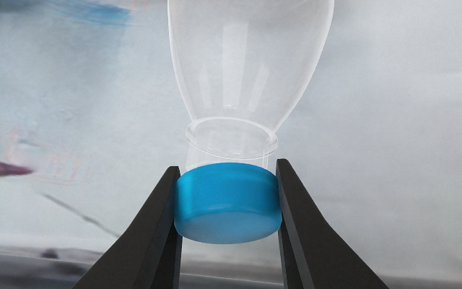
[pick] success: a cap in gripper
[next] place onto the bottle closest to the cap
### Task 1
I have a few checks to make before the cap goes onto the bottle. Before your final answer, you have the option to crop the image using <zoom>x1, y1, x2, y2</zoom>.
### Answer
<zoom>140, 119, 310, 289</zoom>
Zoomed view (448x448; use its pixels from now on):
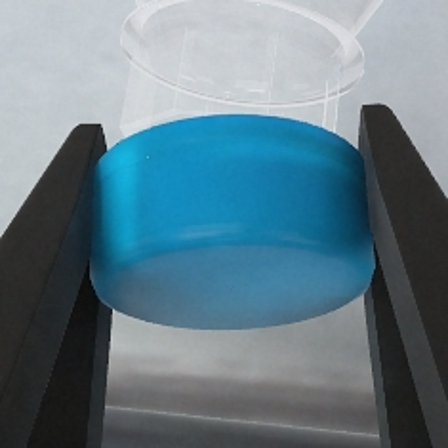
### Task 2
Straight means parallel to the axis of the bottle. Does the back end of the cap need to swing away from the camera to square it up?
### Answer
Yes
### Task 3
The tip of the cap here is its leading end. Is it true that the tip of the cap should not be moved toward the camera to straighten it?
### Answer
No
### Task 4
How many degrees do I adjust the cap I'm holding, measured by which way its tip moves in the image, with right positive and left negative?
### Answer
9°
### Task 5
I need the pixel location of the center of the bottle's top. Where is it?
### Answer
[228, 151]
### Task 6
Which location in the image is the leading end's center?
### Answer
[229, 177]
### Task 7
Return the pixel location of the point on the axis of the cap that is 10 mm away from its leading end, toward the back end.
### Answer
[232, 256]
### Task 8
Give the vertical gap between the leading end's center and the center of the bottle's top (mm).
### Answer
3.2
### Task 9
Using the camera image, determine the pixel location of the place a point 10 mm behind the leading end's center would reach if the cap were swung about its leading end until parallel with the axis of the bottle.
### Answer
[218, 258]
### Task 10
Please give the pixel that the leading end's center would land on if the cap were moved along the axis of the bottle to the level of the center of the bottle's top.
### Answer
[233, 151]
